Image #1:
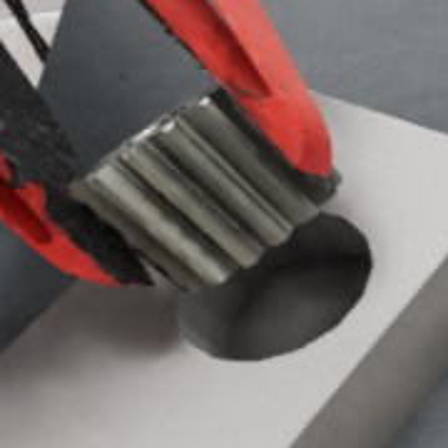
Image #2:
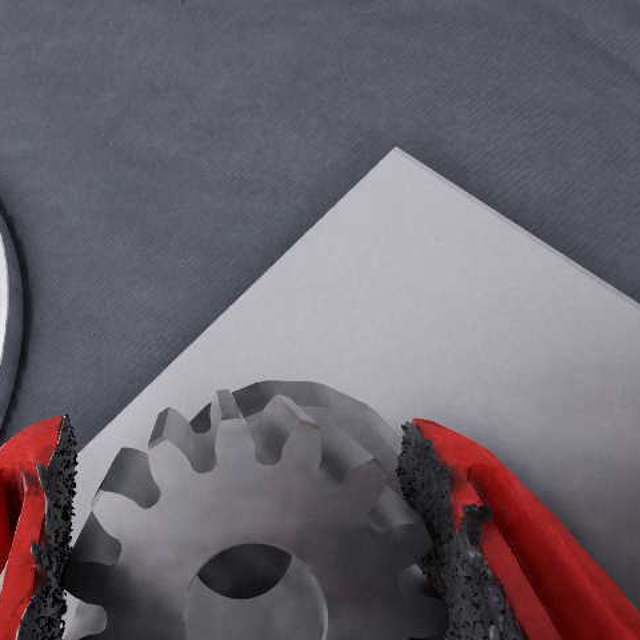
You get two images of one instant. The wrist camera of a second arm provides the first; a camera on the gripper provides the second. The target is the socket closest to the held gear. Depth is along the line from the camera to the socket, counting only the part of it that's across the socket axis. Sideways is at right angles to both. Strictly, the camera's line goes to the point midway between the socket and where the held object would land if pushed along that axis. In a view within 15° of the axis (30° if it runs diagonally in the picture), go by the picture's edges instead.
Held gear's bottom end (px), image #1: (265, 233)
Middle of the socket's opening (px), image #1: (275, 282)
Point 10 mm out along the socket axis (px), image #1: (245, 252)
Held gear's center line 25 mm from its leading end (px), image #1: (158, 131)
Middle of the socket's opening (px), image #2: (284, 522)
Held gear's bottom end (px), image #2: (240, 542)
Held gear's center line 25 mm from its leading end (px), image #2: (254, 615)
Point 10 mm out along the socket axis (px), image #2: (273, 512)
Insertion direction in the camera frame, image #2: [0.25, 0.49, 0.83]
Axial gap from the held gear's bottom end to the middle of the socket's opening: 10 mm
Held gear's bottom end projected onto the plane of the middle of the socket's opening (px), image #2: (253, 550)
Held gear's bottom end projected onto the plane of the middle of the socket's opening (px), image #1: (294, 264)
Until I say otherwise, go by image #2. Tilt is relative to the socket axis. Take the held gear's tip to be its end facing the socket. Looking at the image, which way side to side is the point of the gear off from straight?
Left
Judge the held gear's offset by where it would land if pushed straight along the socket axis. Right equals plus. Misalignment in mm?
-5 mm
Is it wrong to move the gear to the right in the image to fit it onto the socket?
No
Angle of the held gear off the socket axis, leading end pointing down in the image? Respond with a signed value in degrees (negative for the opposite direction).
-23
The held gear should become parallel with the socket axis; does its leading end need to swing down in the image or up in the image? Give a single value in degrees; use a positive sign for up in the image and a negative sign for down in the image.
-23
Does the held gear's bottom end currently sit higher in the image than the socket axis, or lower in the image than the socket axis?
Lower
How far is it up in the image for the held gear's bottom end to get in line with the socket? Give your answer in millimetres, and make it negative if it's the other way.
4
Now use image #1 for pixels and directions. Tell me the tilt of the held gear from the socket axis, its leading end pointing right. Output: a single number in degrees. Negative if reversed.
4
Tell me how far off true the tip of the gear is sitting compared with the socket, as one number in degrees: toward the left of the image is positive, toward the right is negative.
-4°
